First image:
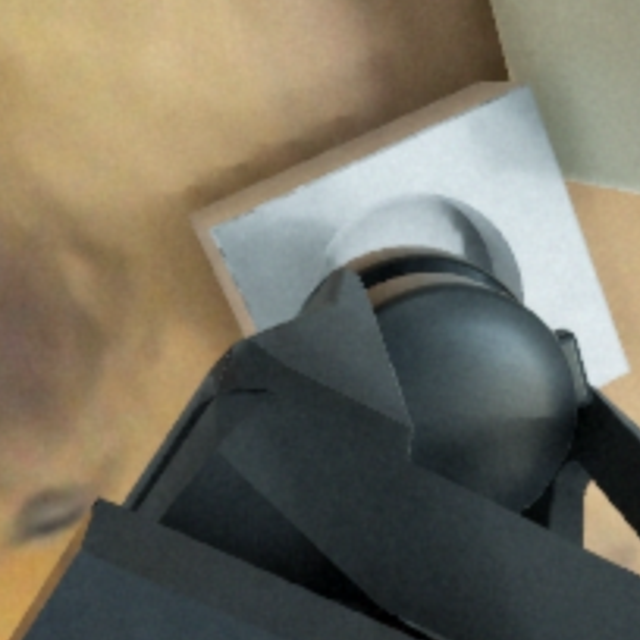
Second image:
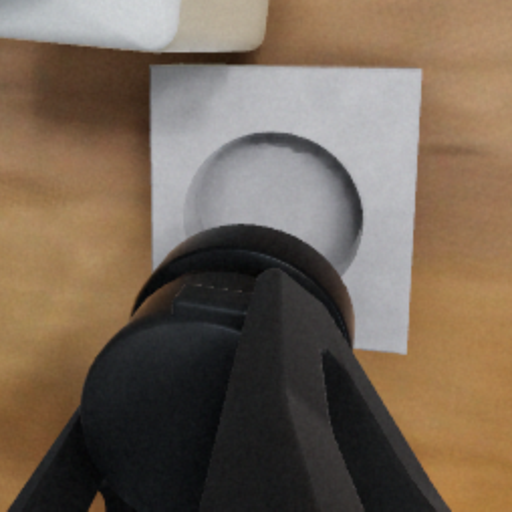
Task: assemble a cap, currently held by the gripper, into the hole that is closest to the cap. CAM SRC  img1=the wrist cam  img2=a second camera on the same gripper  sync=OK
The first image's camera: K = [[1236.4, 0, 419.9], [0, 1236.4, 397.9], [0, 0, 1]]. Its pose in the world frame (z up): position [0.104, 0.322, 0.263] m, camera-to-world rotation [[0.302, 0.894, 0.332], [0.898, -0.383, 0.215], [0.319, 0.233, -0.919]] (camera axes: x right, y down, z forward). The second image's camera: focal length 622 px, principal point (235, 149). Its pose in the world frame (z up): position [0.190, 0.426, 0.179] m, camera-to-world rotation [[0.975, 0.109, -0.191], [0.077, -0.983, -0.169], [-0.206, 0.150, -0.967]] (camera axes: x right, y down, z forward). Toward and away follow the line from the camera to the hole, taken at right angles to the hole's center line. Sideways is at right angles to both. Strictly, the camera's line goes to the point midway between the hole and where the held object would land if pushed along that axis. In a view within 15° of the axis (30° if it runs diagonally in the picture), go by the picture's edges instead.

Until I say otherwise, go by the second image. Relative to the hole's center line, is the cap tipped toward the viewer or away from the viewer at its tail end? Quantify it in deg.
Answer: away, 5.5°
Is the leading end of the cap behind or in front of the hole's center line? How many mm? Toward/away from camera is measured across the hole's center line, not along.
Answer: behind, 12.3 mm
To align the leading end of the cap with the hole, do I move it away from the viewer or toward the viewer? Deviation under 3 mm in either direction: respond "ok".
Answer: toward
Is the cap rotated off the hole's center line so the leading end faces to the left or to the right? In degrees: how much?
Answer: left, 3.8°
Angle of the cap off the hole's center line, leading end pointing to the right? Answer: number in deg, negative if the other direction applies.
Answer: -3.8
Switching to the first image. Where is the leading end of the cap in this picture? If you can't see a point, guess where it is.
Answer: (406, 364)
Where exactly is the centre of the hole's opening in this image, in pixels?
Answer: (420, 305)
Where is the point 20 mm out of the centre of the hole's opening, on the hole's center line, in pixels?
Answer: (454, 322)
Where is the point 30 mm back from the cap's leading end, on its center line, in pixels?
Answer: (447, 417)
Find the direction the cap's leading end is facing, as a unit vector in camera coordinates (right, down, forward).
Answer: [-0.22, -0.30, 0.93]
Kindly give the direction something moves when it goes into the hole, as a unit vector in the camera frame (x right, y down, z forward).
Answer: [-0.32, -0.23, 0.92]
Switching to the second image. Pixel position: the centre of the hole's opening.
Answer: (270, 220)
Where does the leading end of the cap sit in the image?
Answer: (247, 319)
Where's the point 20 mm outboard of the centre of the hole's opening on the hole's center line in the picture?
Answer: (256, 244)
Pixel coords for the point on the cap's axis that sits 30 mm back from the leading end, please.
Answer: (217, 415)
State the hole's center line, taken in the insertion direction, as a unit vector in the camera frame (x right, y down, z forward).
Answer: [0.21, -0.15, 0.97]
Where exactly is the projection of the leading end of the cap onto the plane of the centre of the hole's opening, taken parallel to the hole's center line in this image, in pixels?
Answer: (269, 271)
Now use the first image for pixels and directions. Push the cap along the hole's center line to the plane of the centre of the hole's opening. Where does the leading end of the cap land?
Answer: (361, 334)
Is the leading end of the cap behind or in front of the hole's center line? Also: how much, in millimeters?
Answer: in front, 7.8 mm
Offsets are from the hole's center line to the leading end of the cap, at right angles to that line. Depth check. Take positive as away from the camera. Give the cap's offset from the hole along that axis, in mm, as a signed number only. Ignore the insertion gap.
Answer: -7.8
